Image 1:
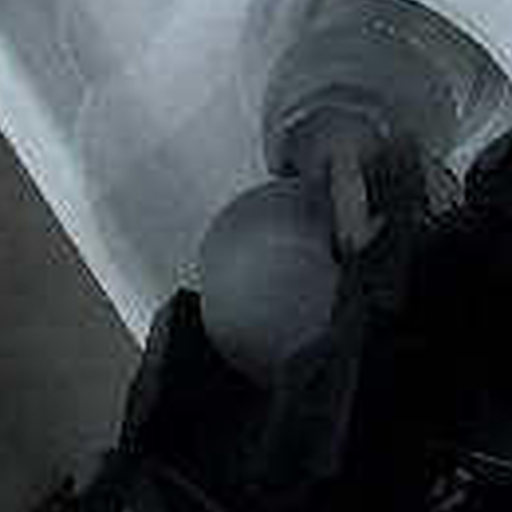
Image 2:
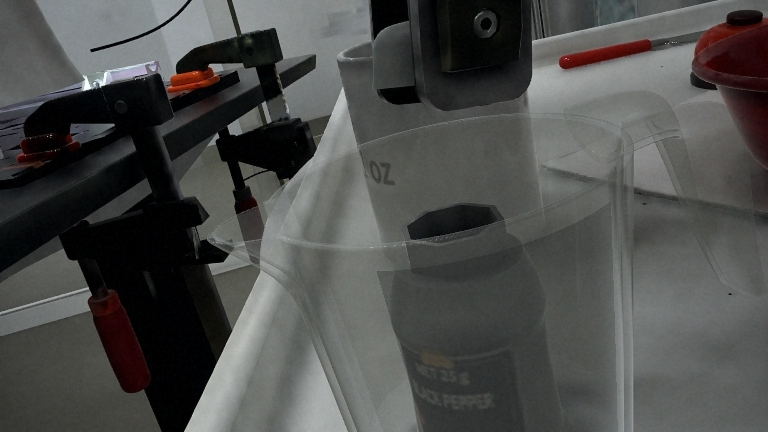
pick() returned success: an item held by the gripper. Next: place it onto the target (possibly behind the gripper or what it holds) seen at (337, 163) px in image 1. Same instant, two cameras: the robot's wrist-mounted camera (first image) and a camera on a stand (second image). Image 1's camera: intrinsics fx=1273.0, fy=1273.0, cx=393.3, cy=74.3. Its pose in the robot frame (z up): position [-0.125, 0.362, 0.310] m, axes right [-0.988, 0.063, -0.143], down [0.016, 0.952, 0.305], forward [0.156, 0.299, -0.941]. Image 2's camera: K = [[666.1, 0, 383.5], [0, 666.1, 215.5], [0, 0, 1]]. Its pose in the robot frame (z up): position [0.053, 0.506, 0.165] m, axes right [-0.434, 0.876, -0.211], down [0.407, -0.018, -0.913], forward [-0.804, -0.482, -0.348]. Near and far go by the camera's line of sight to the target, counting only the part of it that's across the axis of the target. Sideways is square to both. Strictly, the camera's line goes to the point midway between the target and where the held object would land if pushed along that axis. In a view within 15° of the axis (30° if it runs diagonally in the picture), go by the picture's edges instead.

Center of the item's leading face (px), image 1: (300, 271)
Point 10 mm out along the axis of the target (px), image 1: (326, 185)
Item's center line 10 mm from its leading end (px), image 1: (299, 303)
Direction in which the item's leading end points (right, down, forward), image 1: [-0.06, -0.31, 0.95]
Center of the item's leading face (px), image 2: (443, 82)
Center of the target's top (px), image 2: (451, 222)
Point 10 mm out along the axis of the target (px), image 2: (443, 183)
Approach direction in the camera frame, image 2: [0.21, 0.91, 0.35]
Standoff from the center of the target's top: 33.2 mm
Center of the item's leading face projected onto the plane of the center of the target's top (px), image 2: (469, 222)
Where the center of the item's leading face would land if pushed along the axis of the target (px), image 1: (339, 187)

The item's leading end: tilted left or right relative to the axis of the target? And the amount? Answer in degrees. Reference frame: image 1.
Left, 10.7°

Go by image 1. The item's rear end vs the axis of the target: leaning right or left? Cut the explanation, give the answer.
Right

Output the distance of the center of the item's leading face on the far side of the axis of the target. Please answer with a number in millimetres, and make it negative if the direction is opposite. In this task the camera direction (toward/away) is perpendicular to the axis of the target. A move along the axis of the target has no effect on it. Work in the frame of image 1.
3.8

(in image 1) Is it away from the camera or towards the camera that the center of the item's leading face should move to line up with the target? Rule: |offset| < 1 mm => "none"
Towards

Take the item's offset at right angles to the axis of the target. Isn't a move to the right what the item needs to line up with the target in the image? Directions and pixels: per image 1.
No

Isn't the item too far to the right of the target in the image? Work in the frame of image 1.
Yes
